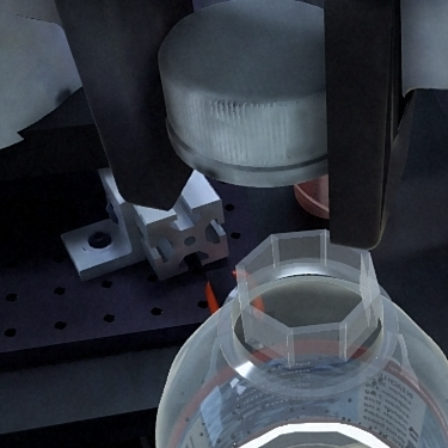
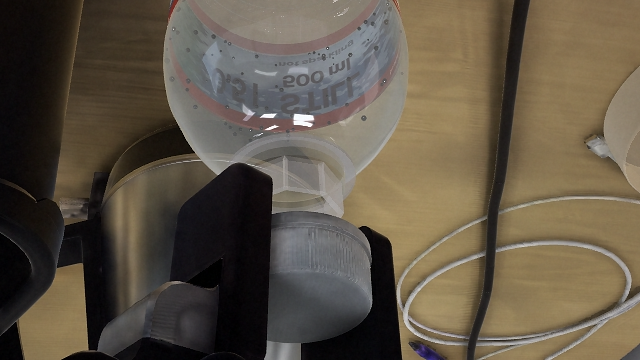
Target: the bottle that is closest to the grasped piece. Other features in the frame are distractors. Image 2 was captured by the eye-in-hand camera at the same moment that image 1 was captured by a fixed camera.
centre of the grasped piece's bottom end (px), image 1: (268, 125)
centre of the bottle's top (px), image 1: (307, 278)
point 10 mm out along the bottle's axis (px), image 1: (306, 231)
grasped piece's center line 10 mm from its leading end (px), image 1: (262, 60)
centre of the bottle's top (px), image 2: (291, 217)
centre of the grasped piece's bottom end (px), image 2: (296, 255)
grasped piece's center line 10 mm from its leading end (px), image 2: (297, 300)
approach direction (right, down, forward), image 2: [-0.05, -0.78, 0.62]
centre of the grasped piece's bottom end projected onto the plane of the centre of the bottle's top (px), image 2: (293, 179)
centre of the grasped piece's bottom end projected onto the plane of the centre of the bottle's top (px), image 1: (275, 222)

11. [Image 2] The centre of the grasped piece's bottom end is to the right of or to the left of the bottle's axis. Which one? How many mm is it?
0.6 mm right

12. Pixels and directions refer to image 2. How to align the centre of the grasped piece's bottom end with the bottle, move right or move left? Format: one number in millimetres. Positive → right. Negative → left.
-0.6

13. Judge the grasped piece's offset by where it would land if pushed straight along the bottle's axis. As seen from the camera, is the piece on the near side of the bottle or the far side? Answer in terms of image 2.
near

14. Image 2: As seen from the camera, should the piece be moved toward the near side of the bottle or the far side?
far

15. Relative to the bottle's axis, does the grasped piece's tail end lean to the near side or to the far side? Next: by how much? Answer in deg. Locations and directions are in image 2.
1° to the near side

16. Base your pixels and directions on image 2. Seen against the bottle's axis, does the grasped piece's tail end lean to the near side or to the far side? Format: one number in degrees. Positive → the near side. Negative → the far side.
+1
